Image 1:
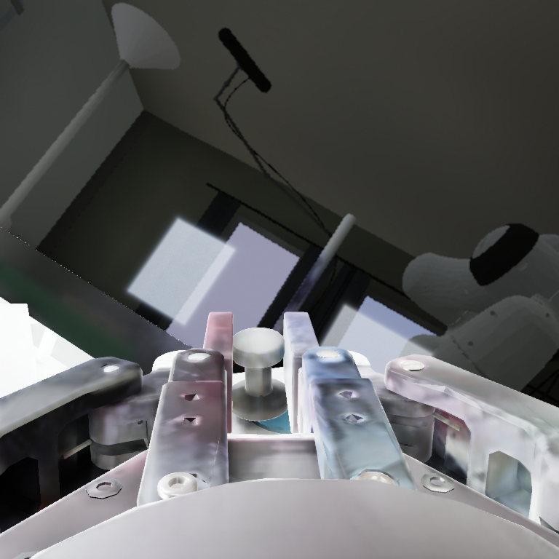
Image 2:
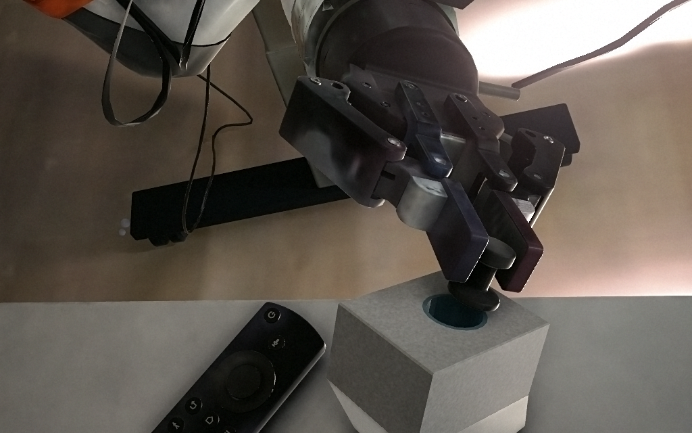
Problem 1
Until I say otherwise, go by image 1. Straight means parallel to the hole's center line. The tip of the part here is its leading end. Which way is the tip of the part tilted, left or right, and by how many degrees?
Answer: Right, 11 degrees

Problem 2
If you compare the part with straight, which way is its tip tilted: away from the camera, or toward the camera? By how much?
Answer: Away from the camera, 2 degrees

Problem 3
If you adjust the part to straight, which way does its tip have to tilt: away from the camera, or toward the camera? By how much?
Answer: Toward the camera, 2 degrees

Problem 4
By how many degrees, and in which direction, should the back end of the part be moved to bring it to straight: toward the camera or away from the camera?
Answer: 2°, away from the camera

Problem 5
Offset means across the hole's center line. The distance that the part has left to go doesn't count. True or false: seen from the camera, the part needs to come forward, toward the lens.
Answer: False

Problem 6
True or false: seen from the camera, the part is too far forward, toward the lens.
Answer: True

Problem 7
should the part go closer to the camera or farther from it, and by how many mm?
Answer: farther from the camera, 4.5 mm

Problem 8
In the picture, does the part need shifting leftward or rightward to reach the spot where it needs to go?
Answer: It needs shifting rightward.

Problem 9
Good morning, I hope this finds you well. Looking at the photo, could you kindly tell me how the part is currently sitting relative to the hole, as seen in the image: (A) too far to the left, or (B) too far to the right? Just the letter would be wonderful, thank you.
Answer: A
